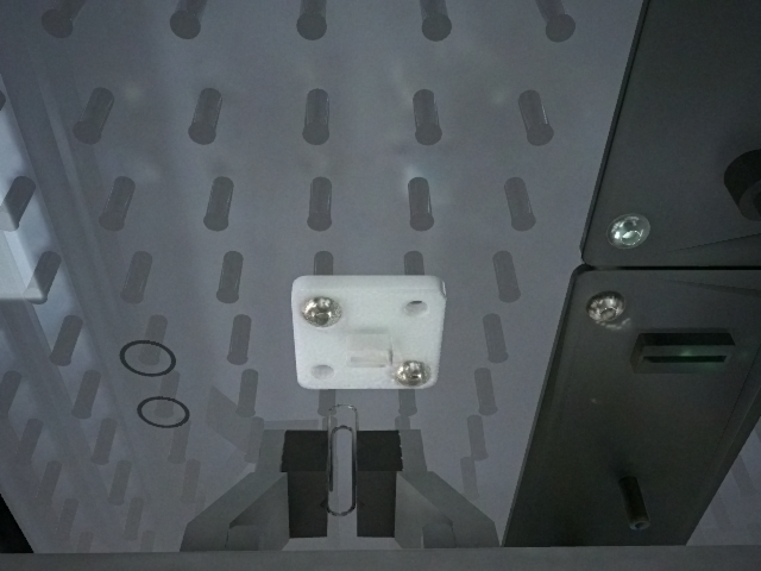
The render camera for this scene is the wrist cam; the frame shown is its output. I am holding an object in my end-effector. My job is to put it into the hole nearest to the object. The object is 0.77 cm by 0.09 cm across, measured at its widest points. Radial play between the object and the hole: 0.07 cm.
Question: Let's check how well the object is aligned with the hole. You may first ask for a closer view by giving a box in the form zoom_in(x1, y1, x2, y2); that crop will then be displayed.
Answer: zoom_in(250, 301, 520, 571)
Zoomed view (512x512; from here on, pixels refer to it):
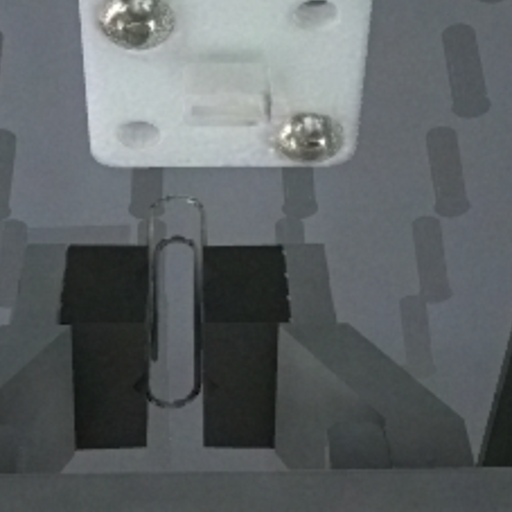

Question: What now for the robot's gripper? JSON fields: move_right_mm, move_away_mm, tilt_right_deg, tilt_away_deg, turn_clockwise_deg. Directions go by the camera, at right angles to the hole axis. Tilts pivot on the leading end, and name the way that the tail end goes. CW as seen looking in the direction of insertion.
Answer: {"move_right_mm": 6.9, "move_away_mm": 2.2, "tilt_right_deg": 0, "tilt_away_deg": 9, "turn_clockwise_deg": 0}

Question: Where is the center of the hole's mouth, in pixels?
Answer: (227, 111)

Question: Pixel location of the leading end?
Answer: (177, 195)

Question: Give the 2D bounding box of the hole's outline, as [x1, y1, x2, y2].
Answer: [192, 105, 261, 116]

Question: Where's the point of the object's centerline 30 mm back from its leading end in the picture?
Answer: (176, 375)

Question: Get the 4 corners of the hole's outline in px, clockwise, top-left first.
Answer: (192, 106), (261, 105), (261, 116), (192, 116)

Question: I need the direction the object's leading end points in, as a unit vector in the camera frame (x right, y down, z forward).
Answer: [-0.04, -0.56, 0.82]

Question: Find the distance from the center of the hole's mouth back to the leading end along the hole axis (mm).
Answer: 16 mm

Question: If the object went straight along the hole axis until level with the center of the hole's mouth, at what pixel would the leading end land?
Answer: (177, 101)
